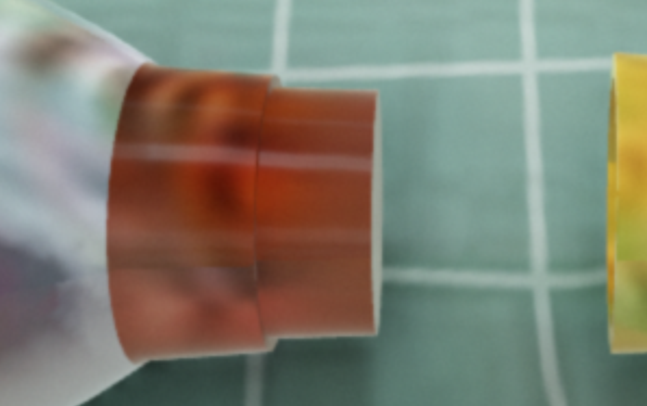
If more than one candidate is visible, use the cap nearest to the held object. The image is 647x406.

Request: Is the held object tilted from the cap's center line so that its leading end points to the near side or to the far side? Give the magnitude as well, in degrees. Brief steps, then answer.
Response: Leading end at (380, 211)
30 mm back along its center line: (150, 214)
If it were straight, that would be at (161, 210)
The difference has a component of 13.8 px to the near side
At about 2.94 px/mm, that's 13.8 / 2.94 = 4.7 mm
Its rear end leans asin(4.7 / 30) = 9° that way, so its leading end points to the far side
So: 9° to the far side
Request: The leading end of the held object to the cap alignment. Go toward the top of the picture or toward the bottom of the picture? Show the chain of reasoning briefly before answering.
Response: Leading end at (380, 211), cap at (612, 200)
Gap along the axis ≈ 33.1 mm
Pushed straight in, it lands at (611, 212)
Its miss has a component of 11.1 px toward the bottom of the picture
Scale that way ≈ 6.95 px/mm
Offset = 11.1 / 6.95 = 1.6 mm
So: Up
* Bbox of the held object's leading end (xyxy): [377, 89, 382, 335]
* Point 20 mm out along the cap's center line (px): (471, 200)
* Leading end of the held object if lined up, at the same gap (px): (377, 199)
